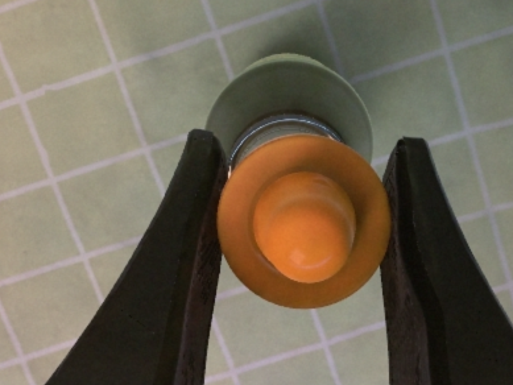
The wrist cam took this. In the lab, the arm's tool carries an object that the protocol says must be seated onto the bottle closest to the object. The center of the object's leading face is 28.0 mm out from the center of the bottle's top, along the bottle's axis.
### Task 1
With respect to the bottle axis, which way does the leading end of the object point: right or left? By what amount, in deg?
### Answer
0 degrees

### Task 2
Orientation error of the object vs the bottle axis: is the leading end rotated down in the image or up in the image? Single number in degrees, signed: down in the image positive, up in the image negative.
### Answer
11
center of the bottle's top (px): [289, 181]
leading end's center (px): [301, 212]
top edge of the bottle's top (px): [289, 128]
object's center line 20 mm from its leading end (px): [304, 223]
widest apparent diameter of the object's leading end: 159 px
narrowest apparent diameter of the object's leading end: 157 px
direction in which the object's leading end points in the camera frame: [-0.01, 0.01, 1.00]
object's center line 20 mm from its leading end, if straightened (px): [305, 245]
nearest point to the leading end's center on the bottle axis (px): [291, 213]
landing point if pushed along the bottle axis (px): [298, 181]
